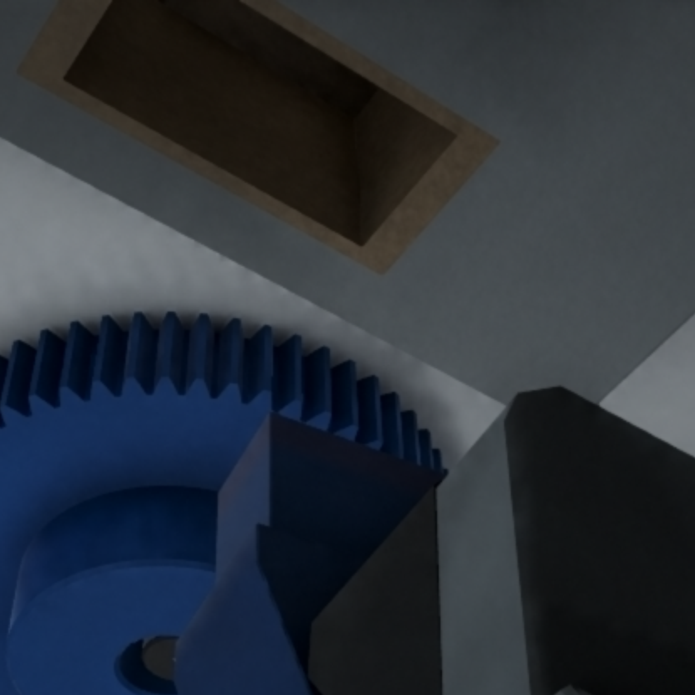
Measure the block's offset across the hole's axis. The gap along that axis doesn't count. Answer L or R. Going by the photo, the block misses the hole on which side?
R
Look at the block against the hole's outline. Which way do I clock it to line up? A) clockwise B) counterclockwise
A
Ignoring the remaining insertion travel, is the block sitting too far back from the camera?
Yes.
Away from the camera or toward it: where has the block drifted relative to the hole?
Away from it
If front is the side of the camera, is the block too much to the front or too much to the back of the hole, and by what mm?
Too much to the back, 10 mm.
